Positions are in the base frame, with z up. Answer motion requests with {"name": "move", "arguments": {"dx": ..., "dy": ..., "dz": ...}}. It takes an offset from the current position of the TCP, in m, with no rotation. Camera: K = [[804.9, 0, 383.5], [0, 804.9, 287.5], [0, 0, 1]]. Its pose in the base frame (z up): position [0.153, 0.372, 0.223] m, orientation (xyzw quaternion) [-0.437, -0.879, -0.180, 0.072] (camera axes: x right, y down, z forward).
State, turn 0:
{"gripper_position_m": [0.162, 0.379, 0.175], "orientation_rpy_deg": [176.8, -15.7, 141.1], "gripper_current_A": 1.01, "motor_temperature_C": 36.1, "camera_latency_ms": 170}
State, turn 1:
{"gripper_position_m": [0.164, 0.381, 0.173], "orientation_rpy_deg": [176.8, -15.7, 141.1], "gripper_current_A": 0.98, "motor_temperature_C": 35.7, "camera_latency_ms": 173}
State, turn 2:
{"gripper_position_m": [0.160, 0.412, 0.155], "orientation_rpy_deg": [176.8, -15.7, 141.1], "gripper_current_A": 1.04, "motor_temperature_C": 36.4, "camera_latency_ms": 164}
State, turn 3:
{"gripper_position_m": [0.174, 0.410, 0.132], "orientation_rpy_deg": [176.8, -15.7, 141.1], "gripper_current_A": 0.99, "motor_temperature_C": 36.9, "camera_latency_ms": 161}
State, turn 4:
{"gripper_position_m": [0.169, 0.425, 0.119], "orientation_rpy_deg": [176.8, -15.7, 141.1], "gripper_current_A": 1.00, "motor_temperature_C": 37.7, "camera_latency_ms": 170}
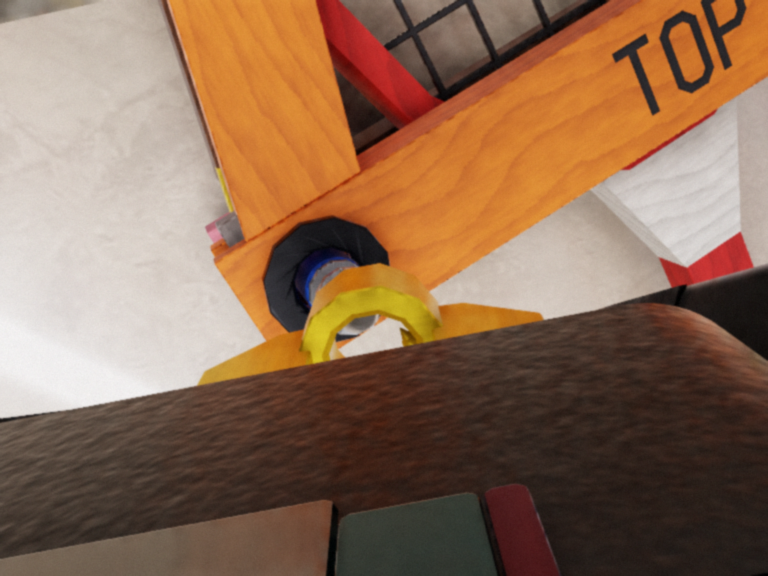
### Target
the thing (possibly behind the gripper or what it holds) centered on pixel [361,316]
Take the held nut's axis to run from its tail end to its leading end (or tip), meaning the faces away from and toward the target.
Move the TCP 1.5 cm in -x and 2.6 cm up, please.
{"name": "move", "arguments": {"dx": -0.015, "dy": 0.000, "dz": 0.026}}
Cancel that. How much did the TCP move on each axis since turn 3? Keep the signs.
[-0.005, 0.015, -0.013]
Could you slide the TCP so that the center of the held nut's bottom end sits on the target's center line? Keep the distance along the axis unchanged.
{"name": "move", "arguments": {"dx": 0.000, "dy": 0.000, "dz": 0.000}}
